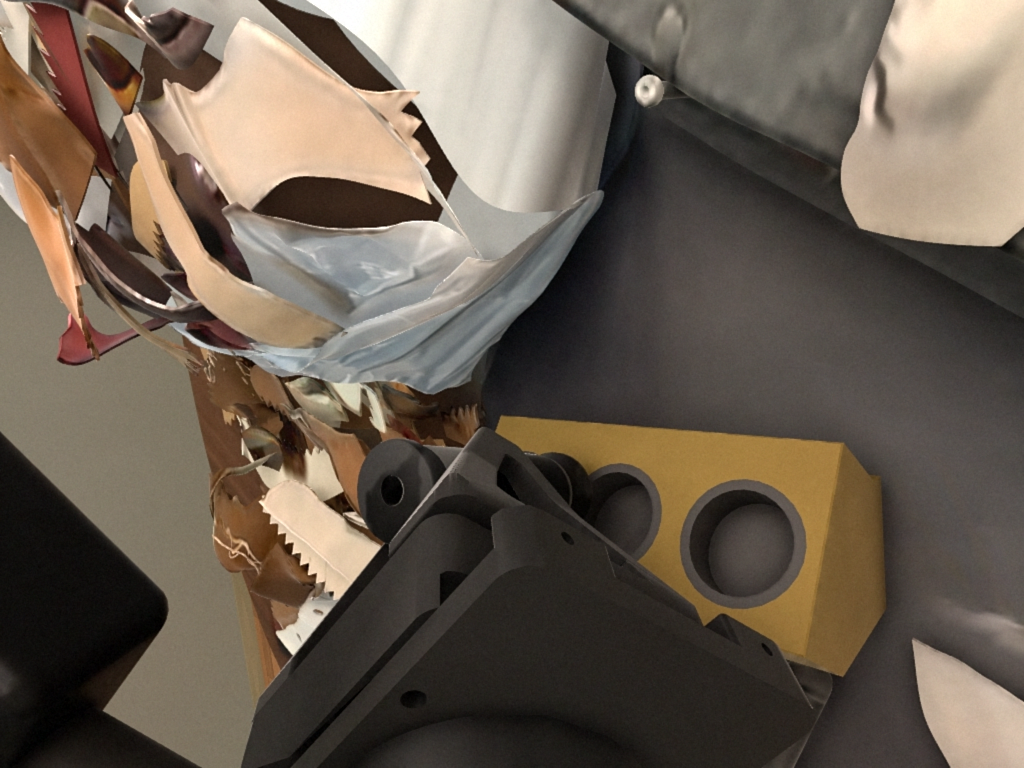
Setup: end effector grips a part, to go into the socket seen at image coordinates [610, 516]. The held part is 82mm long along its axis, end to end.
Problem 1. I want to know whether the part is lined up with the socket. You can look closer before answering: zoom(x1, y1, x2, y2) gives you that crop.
zoom(350, 230, 780, 660)
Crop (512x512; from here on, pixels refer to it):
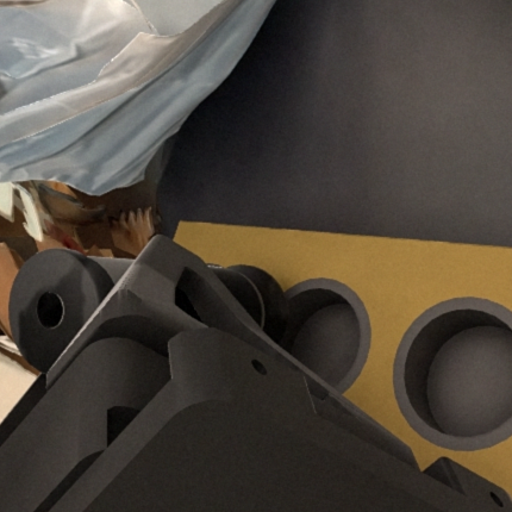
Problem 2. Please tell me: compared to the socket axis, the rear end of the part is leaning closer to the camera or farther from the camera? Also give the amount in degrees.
12° closer
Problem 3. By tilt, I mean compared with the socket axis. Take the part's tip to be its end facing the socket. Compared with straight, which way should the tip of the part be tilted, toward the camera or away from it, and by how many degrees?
Toward the camera, 12°
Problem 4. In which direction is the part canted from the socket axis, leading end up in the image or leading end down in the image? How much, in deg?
14° up
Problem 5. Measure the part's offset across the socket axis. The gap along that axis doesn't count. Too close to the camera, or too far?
Too far.
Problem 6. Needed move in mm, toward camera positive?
19.4 mm
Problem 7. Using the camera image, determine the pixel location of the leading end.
(249, 314)
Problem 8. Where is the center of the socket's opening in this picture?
(310, 340)
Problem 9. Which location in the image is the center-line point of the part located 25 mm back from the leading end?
(201, 313)
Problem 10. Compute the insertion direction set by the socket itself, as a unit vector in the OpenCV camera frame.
[0.62, 0.43, 0.66]
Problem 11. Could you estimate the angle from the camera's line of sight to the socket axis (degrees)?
36
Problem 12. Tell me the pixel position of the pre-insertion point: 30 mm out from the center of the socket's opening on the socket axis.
(251, 306)
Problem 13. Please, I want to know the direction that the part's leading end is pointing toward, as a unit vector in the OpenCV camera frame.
[0.58, 0.14, 0.80]
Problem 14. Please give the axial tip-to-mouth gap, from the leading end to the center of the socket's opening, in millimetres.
6.5
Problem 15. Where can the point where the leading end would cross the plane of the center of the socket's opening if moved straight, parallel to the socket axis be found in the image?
(261, 321)
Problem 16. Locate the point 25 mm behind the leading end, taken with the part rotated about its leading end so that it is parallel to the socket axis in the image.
(197, 285)
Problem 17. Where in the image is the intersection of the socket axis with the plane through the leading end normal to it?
(298, 333)
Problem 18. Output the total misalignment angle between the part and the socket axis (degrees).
19
